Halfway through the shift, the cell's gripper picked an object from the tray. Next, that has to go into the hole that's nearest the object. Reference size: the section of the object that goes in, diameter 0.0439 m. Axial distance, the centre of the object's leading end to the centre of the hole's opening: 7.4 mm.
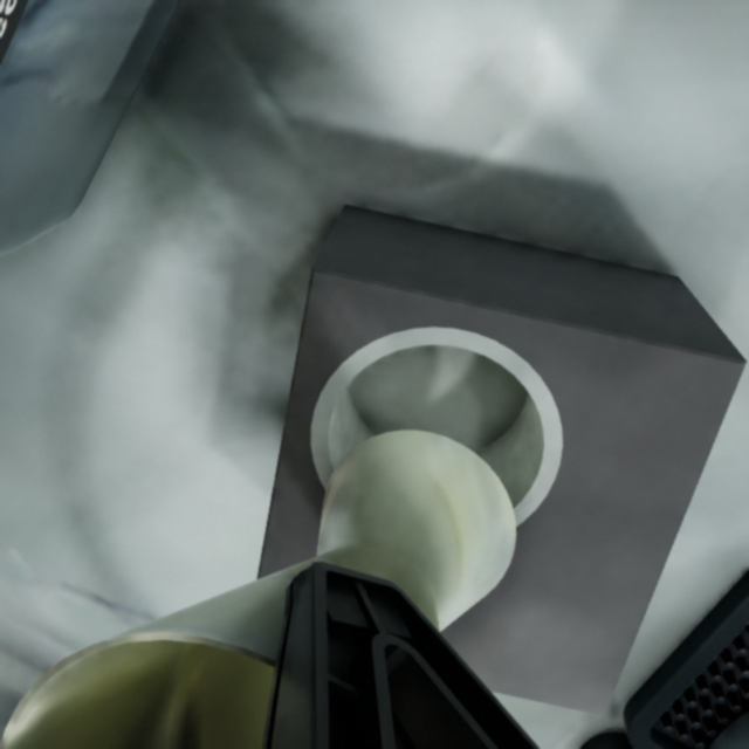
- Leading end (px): (416, 524)
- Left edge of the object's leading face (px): (323, 509)
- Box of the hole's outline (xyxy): [328, 345, 543, 536]
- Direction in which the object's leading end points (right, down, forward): [0.28, -0.26, 0.93]
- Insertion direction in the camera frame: [0.08, -0.39, 0.92]
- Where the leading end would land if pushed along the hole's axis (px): (418, 506)
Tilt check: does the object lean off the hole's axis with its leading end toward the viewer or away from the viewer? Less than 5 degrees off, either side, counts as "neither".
Away
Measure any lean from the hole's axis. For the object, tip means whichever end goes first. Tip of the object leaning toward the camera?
No
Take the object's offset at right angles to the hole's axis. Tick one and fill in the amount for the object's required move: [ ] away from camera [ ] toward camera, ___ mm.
Toward camera, 16 mm
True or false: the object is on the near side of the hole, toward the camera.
False
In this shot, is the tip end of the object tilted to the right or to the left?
It's tilted to the right.
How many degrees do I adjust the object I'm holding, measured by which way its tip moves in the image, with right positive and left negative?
-12°
